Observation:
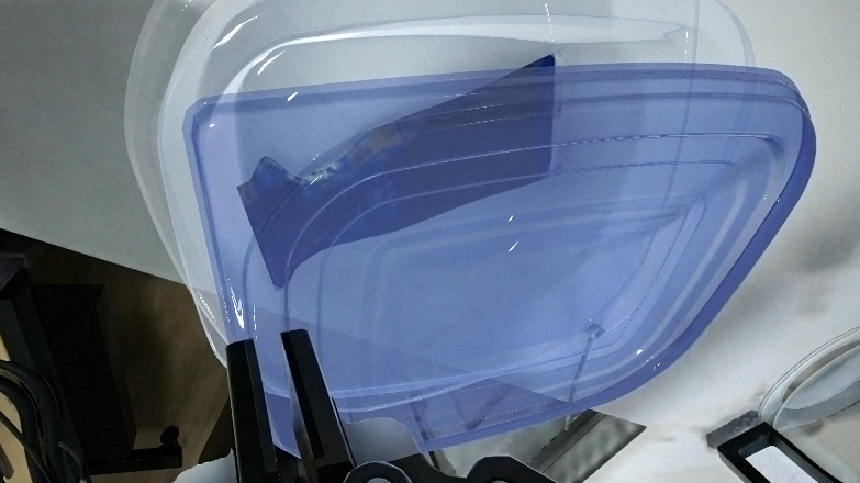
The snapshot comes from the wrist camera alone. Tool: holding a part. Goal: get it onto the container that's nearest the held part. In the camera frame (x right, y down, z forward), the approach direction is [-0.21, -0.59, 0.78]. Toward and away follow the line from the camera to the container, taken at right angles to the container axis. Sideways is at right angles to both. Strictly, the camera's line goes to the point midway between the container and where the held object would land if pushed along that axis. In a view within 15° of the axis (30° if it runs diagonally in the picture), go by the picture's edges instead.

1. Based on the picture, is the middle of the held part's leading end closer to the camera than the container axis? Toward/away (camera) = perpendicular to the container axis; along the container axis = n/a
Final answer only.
No
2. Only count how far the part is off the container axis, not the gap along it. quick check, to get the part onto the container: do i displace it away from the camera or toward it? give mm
toward the camera, 22 mm
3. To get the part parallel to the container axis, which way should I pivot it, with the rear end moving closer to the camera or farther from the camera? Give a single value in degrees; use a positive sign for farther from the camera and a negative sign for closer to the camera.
-6
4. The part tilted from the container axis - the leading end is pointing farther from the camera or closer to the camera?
Closer
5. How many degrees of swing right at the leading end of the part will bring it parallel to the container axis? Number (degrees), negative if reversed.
1
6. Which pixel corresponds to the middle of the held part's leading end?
[521, 303]
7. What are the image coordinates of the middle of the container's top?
[472, 241]
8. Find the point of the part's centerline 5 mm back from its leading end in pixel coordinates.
[531, 314]
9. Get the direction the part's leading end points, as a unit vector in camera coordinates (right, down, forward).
[-0.28, -0.63, 0.72]
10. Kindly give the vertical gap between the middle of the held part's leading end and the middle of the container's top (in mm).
9
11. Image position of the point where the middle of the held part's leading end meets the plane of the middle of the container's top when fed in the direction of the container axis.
[506, 285]
